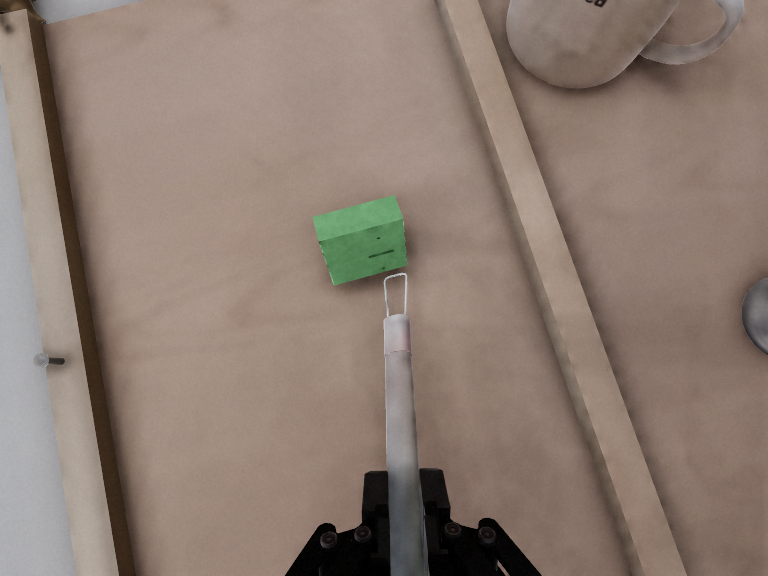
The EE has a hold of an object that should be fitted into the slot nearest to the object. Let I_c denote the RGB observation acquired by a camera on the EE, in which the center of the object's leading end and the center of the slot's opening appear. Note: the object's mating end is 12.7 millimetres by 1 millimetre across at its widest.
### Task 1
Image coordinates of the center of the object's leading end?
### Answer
(395, 274)
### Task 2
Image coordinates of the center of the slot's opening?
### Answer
(381, 253)
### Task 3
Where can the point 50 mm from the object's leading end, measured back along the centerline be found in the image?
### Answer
(399, 360)
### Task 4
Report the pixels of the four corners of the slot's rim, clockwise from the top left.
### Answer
(368, 256), (393, 249), (394, 251), (368, 258)
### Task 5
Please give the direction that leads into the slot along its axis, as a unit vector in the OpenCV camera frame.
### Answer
[-0.26, -0.80, 0.54]
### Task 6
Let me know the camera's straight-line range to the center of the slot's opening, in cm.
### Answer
24.8 cm
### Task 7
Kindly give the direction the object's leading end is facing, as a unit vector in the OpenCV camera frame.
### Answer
[-0.02, -0.77, 0.64]
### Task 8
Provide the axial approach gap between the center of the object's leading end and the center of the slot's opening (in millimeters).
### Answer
14.4 mm
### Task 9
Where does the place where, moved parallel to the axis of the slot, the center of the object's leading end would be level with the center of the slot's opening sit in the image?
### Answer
(387, 252)
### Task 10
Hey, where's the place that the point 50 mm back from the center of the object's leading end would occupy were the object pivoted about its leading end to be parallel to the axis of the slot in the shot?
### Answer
(425, 362)
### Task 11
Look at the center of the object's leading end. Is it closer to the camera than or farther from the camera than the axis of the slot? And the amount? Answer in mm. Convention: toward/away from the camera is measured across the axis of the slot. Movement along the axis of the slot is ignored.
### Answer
Farther, 1.1 mm
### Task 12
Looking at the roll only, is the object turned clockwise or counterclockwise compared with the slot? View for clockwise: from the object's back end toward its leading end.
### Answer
Counterclockwise
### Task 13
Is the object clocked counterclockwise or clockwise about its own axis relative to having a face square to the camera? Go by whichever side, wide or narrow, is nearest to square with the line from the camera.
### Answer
Counterclockwise
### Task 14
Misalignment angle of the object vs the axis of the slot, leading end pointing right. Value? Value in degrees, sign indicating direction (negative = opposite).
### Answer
12.4
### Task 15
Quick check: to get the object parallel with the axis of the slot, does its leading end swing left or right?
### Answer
Left
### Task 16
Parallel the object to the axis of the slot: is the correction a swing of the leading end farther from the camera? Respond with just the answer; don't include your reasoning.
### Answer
No
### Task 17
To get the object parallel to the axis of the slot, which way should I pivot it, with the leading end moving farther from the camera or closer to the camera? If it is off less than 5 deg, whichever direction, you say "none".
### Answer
Closer
